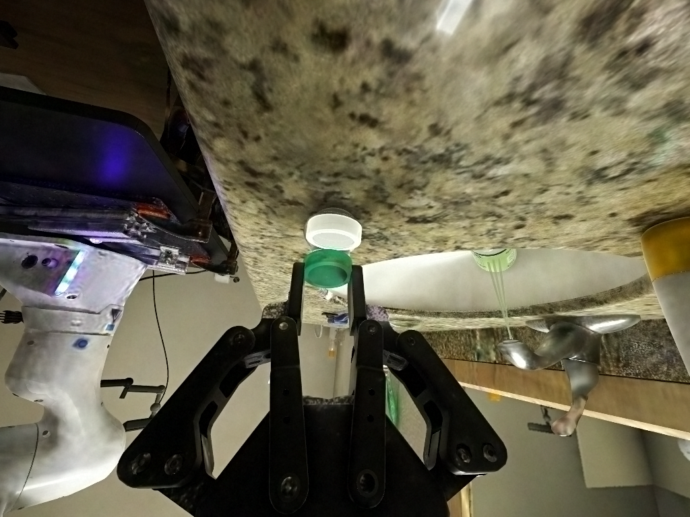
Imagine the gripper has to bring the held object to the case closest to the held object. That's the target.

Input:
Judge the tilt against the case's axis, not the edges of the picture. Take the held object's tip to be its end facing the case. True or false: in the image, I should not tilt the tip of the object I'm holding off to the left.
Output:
True

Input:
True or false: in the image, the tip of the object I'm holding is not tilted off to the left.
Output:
False

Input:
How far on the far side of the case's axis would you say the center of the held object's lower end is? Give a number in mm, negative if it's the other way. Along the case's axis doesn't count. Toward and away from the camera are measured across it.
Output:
-12.4

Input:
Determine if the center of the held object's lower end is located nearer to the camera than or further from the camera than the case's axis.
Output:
Nearer

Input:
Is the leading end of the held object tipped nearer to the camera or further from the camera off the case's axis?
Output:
Further
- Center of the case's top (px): (330,255)
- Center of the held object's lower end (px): (327,263)
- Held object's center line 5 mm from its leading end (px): (327,270)
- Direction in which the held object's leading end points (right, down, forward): [-0.02, -0.81, 0.59]
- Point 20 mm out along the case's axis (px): (326,284)
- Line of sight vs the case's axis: 71 degrees
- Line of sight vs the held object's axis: 55 degrees
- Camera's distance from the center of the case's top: 17.9 cm
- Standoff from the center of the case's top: 9.9 mm
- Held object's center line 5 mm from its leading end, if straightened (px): (327,271)
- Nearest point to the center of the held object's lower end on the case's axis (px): (328,269)
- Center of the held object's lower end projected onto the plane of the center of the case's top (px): (329,249)
